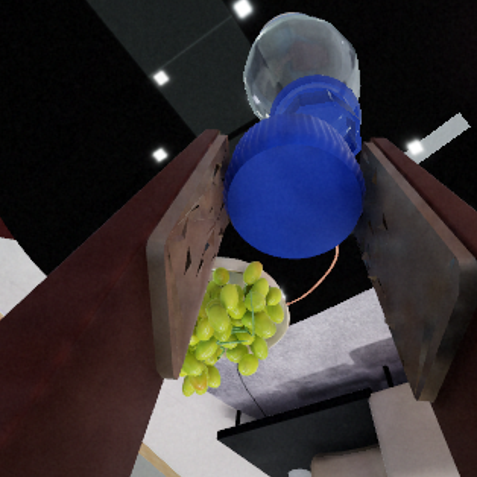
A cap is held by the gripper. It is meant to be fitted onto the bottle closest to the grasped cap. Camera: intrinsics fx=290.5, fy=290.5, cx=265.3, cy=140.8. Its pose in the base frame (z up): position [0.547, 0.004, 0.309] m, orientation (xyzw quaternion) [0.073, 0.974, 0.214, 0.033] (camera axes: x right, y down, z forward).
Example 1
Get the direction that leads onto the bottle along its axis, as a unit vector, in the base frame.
[0.00, 0.00, -1.00]
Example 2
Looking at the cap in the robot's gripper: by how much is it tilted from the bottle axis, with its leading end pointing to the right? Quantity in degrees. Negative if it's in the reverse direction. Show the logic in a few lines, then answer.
Leading end at (291, 170)
10 mm back along its center line: (292, 190)
If it were straight, that would be at (293, 193)
The difference has a component of 0.0 px to the right
At about 4.5 px/mm, that's 0.0 / 4.5 = 0.0 mm
Its tail end leans asin(0.0 / 10) = 0° that way
So: 0
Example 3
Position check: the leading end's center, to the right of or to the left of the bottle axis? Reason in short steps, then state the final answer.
Leading end at (291, 170), bottle at (321, 140)
Gap along the axis ≈ 15.5 mm
Pushed straight on, it lands at (288, 144)
Its miss has a component of 32.3 px to the left
Scale that way ≈ 3.35 px/mm
Offset = 32.3 / 3.35 = 9.6 mm
So: left
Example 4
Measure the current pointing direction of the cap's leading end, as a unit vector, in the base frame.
[0.00, 0.06, -1.00]
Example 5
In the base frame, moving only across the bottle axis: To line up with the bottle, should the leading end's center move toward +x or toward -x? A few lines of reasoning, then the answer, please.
Move to the right ≈ 9.6 mm, along [-1.00, -0.08, 0.00]
Move further from the camera ≈ 1.1 mm, along [-0.08, 1.00, 0.00]
x: 9.6 × -1.0 + 1.1 × -0.08 = -9.7 mm
So: -x
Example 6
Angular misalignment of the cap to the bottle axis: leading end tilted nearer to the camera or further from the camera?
further
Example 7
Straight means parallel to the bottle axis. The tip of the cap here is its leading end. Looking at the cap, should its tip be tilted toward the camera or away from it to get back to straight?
toward
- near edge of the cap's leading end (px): (277, 113)
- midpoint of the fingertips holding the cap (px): (291, 180)
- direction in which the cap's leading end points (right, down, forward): [0.05, -0.36, 0.93]
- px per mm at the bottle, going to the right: 3.4
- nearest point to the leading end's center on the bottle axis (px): (329, 166)
